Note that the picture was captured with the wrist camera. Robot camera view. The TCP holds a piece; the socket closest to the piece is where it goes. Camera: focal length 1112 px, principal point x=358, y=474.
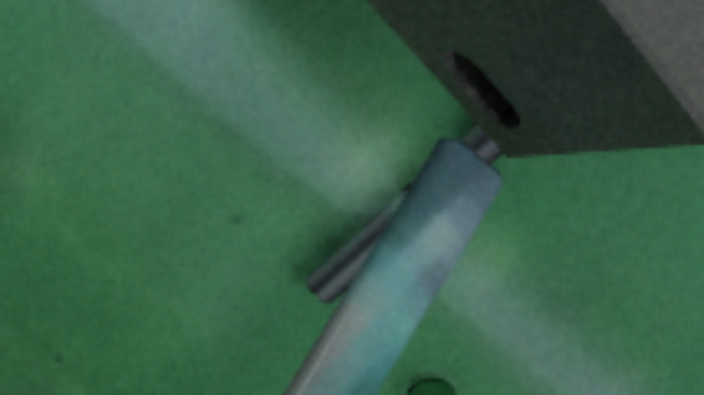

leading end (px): x=473, y=157
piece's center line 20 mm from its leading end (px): x=380, y=310
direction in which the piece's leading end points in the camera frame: [0.52, -0.85, 0.04]
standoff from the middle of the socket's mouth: 6 mm
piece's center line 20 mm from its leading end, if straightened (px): x=360, y=296
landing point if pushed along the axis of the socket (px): x=508, y=115
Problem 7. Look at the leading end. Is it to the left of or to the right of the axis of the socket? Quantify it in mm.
4 mm right
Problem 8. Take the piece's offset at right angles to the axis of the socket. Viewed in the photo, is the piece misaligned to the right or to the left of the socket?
Right
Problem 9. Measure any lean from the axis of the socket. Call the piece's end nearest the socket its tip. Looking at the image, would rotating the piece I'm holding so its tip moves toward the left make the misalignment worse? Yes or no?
Yes
